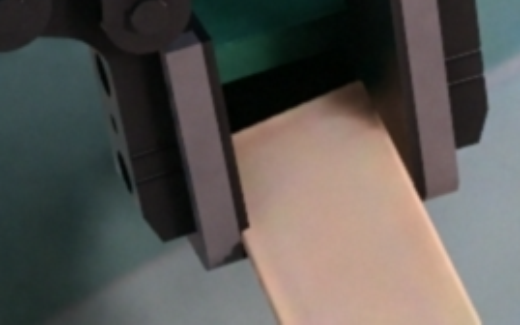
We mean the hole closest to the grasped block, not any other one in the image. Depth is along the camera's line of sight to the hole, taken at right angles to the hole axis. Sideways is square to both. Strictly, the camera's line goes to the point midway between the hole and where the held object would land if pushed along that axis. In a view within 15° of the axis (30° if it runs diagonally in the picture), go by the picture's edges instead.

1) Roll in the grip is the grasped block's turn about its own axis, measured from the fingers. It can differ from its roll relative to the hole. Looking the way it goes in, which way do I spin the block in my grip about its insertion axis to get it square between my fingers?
Clockwise
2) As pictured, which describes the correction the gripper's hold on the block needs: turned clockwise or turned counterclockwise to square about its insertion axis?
It needs to be turned clockwise.
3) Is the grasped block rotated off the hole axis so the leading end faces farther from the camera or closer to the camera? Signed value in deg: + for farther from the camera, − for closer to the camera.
-14
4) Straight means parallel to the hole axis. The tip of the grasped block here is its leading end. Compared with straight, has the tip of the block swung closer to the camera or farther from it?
closer
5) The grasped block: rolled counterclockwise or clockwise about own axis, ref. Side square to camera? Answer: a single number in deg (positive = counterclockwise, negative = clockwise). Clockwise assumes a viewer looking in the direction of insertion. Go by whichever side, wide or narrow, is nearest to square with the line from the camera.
-3
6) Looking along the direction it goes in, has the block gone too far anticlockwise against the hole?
Yes
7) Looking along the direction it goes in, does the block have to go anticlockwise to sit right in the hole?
No
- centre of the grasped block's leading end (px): (290, 137)
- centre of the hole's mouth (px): (298, 102)
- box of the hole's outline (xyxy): [209, 35, 384, 168]
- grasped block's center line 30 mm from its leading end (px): (366, 302)
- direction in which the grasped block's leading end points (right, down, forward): [-0.36, -0.71, 0.61]
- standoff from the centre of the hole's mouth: 6.3 mm
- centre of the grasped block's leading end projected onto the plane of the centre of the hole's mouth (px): (275, 112)
